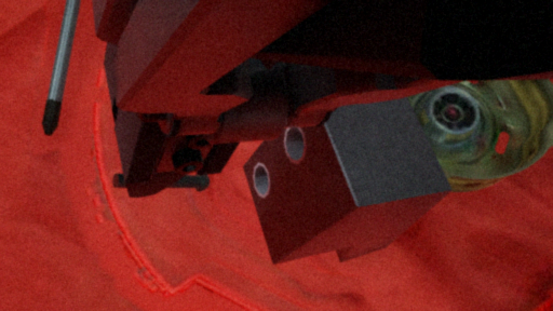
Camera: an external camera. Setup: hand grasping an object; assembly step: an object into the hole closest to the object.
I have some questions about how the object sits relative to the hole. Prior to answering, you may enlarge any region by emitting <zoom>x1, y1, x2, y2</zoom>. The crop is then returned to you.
<zoom>160, 70, 330, 240</zoom>
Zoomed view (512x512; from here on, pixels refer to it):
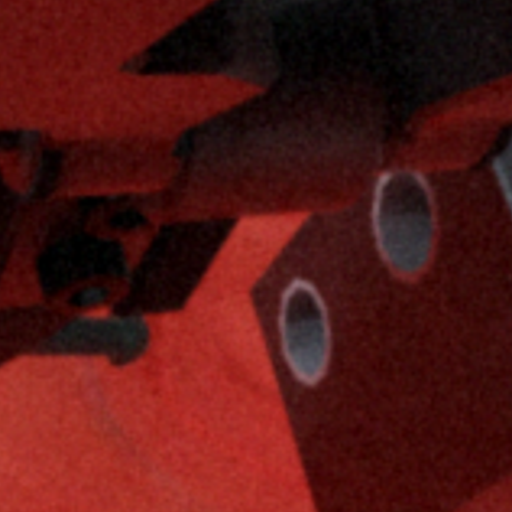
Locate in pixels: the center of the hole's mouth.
(304, 332)
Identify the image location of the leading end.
(138, 337)
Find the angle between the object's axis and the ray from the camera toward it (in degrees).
56
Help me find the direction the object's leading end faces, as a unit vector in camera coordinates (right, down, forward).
[0.73, 0.05, 0.68]
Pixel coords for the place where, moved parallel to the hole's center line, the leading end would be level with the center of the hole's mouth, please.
(300, 317)
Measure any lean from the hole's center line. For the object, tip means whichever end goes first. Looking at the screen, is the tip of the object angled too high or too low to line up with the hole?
Too low
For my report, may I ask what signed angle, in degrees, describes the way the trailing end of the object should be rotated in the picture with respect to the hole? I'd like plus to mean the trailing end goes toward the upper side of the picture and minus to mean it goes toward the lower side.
-6°
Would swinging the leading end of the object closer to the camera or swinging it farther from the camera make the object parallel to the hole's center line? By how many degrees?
13 deg closer
